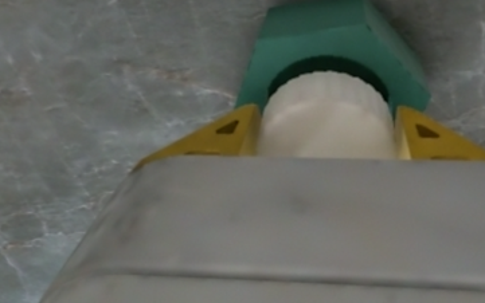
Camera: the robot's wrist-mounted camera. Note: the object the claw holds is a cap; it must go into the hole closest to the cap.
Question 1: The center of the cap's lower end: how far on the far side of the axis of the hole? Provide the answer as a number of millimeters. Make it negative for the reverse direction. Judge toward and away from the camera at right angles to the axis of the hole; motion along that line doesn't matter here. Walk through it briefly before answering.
Leading end at (326, 128), hole at (327, 110)
Gap along the axis ≈ 6.8 mm
Pushed straight in, it lands at (327, 115)
Its miss has a component of 4.7 px away from the camera
Scale that way ≈ 2.44 px/mm
Offset = 4.7 / 2.44 = 1.9 mm
Answer: 1.9

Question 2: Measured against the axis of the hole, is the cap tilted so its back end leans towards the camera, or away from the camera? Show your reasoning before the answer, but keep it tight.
Leading end at (326, 128)
10 mm back along its center line: (326, 149)
If it were straight, that would be at (326, 150)
The difference has a component of 1.4 px towards the camera
At about 2.61 px/mm, that's 1.4 / 2.61 = 0.5 mm
Its back end leans asin(0.5 / 10) = 3° that way, so its leading end points away from the camera
Answer: towards
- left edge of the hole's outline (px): (263, 107)
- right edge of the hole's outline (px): (392, 113)
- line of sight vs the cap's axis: 36°
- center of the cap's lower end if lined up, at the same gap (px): (326, 124)
